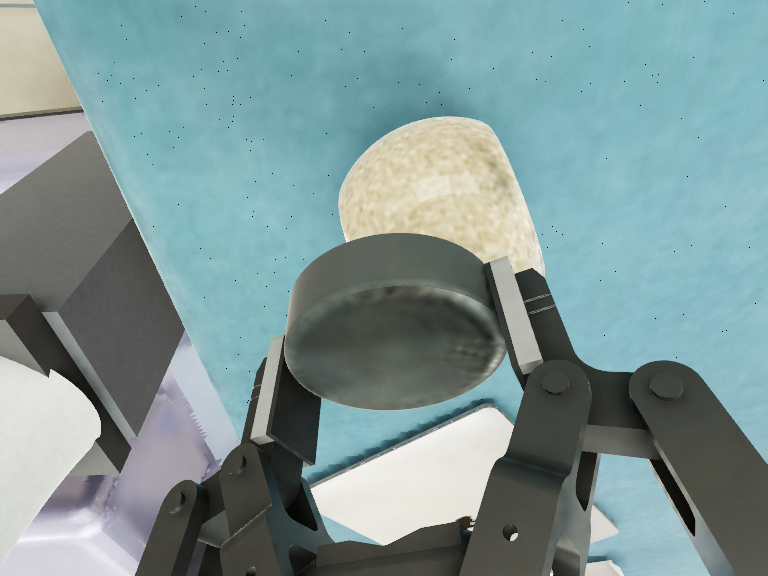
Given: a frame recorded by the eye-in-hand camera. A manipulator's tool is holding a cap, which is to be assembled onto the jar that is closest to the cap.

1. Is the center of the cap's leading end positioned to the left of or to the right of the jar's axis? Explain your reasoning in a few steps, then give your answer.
Leading end at (393, 309), jar at (460, 304)
Gap along the axis ≈ 15.9 mm
Pushed straight on, it lands at (391, 279)
Its miss has a component of 64.4 px to the left
Scale that way ≈ 2.8 px/mm
Offset = 64.4 / 2.8 = 23.0 mm
Answer: Left
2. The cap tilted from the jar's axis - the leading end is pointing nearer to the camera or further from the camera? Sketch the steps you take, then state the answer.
If it were straight, the cap would be seen about 42° from end-on
It's seen about 51° from end-on
Its back end leans 51 - 42 = 9° further from the camera, so its leading end points nearer to the camera
Answer: Nearer
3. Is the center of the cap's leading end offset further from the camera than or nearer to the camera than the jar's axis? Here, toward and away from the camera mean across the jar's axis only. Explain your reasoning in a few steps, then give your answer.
Leading end at (393, 309), jar at (460, 304)
Gap along the axis ≈ 15.9 mm
Pushed straight on, it lands at (391, 279)
Its miss has a component of 36.5 px nearer to the camera
Scale that way ≈ 2.13 px/mm
Offset = 36.5 / 2.13 = 17.1 mm
Answer: Nearer
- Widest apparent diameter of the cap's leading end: 207 px
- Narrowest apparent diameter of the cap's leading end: 132 px
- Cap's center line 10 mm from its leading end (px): (395, 335)
